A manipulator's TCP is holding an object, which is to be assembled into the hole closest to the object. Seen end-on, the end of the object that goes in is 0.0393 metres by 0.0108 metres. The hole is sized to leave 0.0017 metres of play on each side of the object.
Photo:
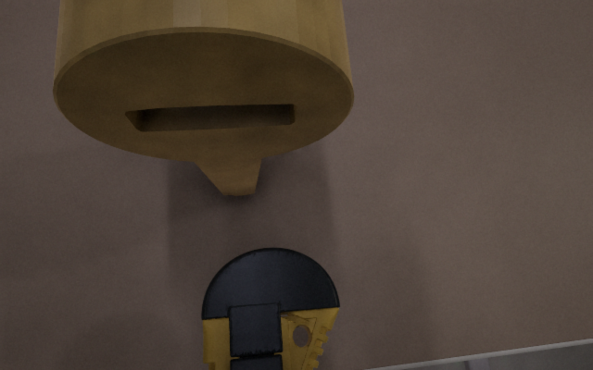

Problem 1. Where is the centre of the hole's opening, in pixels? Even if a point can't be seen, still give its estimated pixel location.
[214, 118]

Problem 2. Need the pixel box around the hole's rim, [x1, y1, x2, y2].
[120, 101, 297, 132]

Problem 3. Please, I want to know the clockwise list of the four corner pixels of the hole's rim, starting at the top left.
[120, 109], [297, 101], [294, 125], [139, 132]

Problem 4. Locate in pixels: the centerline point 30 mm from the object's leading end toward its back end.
[274, 355]

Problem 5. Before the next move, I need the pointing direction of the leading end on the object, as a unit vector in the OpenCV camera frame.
[-0.09, -0.92, 0.37]

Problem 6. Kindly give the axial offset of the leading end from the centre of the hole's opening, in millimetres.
32.4 mm

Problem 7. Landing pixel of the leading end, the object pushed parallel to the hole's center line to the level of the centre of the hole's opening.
[261, 151]

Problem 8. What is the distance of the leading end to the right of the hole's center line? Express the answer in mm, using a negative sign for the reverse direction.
13.0

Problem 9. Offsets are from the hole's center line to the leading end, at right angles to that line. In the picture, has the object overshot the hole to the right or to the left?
It has overshot to the right.

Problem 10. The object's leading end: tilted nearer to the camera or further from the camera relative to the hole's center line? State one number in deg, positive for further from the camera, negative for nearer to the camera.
7.0

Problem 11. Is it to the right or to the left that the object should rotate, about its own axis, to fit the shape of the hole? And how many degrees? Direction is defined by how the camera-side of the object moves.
Left, 1.4 degrees

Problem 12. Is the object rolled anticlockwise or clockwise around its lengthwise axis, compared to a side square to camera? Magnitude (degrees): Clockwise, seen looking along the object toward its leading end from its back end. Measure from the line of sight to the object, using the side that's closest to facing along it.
Clockwise, 1.4 degrees

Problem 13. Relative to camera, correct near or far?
Near

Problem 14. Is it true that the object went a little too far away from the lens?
Yes
